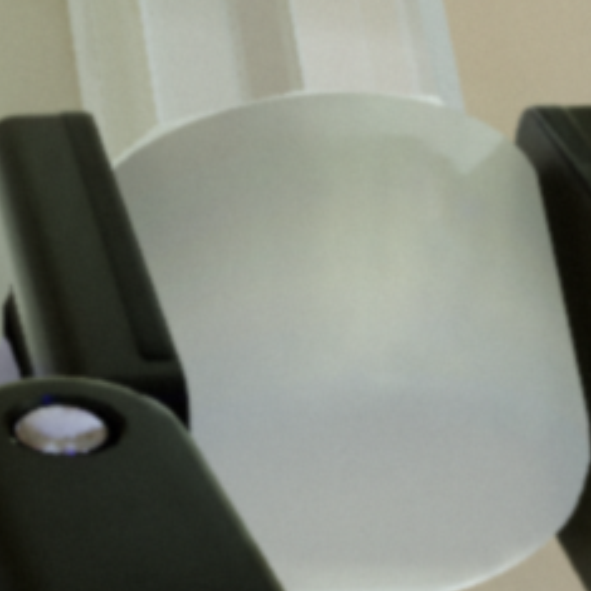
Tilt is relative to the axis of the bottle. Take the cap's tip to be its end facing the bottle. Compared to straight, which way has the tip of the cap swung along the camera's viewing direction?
Away from the camera
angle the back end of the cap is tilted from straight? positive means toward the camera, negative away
+16°
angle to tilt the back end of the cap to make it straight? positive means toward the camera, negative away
-16°
